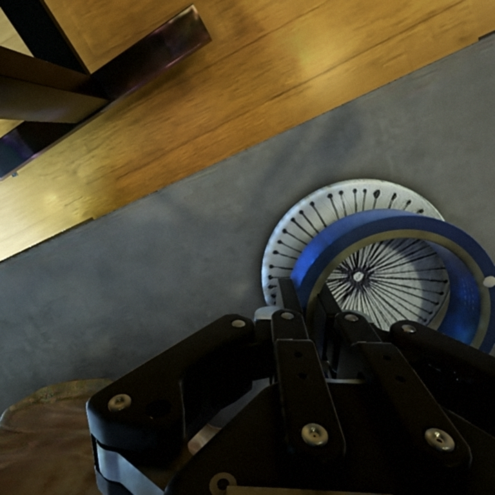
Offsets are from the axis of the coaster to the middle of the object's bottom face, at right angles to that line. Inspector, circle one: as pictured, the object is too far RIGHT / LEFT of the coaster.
Right
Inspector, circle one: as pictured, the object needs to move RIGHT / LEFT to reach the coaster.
Left
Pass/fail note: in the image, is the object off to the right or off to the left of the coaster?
Off to the right
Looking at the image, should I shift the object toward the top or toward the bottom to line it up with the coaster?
Shift it toward the top of the image.
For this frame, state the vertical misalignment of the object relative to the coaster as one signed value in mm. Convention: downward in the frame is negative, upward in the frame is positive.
-8.0 mm
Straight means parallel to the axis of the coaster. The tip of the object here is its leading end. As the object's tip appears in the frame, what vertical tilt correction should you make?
Tip tilted up
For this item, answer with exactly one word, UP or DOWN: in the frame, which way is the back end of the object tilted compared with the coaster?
UP
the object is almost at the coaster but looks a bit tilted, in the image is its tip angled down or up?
its tip is angled down.
